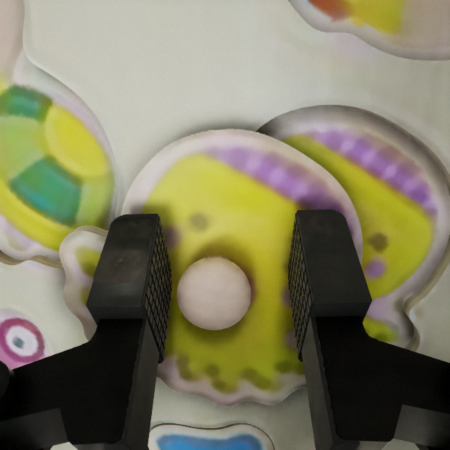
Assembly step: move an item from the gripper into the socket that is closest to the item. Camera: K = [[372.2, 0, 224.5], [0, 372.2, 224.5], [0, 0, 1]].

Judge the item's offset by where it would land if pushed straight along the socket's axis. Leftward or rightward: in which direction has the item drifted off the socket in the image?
Leftward
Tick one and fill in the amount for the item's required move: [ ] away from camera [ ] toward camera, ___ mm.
Toward camera, 5.1 mm
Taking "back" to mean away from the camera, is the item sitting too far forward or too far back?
too far back
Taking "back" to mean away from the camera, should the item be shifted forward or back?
forward
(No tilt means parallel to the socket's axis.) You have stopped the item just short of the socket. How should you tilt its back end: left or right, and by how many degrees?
Left, 7°
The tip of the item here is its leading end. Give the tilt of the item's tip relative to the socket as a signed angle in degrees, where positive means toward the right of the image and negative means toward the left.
-7°
